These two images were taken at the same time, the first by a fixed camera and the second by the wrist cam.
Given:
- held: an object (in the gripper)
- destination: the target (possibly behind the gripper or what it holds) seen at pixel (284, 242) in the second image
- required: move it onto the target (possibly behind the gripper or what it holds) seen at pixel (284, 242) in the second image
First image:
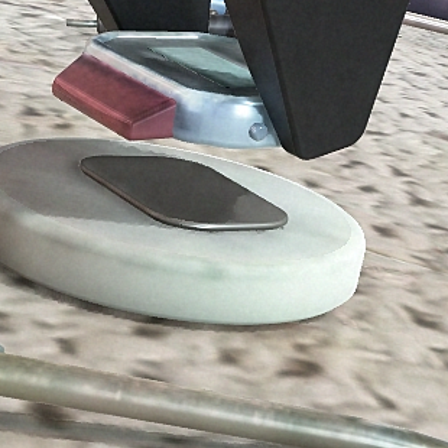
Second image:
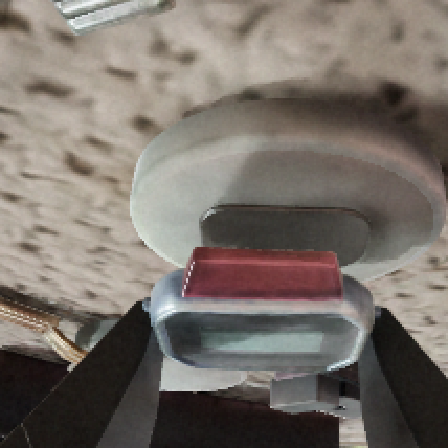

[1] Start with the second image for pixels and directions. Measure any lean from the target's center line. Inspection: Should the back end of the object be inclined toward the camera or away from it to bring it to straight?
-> The back end should be inclined 4° away from the camera.

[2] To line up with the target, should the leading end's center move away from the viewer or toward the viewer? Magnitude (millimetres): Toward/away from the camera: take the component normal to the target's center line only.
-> 1 mm away

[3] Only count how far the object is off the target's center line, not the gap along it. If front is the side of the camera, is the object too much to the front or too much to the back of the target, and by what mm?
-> Too much to the front, 1 mm.
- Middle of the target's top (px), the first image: [184, 187]
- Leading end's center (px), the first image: [210, 114]
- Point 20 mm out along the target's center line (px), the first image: [210, 54]
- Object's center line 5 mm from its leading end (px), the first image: [214, 79]
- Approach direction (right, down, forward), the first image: [-0.25, 0.93, 0.27]
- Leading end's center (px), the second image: [262, 304]
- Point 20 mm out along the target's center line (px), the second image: [282, 349]
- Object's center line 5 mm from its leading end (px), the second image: [261, 331]
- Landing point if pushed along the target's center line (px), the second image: [264, 239]
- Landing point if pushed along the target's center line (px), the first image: [194, 195]
